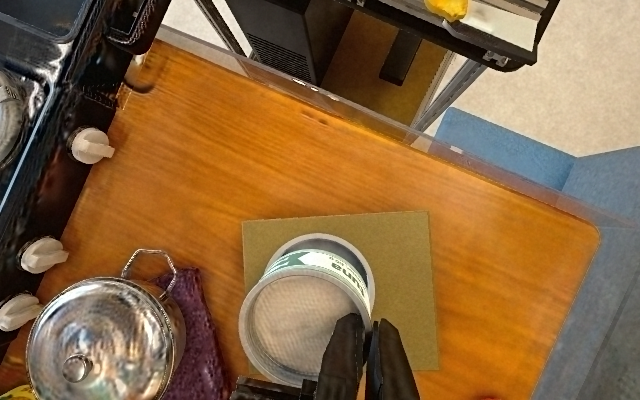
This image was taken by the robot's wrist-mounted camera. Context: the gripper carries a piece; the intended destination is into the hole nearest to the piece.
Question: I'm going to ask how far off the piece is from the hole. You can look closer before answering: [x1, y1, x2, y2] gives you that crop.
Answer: [220, 190, 430, 400]
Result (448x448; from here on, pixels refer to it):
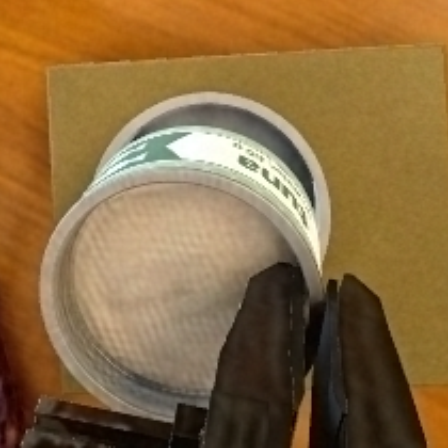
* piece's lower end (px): (198, 237)
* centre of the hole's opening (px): (208, 214)
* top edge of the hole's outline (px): (208, 102)
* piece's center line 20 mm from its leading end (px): (186, 278)
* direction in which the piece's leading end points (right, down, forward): [0.13, -0.18, 0.97]
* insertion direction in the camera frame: [0.08, 0.04, 1.00]
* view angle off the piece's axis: 29°
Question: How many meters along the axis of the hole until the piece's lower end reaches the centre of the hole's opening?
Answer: Hard to tell when looking along the axis: probably 0.018 to 0.041 m. A side view would help.
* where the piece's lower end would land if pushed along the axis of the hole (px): (207, 214)
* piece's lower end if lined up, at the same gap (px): (200, 238)
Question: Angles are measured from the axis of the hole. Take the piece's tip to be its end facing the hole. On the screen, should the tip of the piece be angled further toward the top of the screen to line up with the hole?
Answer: No
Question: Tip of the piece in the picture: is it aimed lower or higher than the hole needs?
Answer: higher
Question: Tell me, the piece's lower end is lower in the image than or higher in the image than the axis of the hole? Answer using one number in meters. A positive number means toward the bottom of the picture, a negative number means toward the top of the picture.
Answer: 0.000
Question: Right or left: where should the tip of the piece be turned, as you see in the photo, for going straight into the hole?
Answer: left
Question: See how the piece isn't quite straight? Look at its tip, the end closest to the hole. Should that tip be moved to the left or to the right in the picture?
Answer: Left
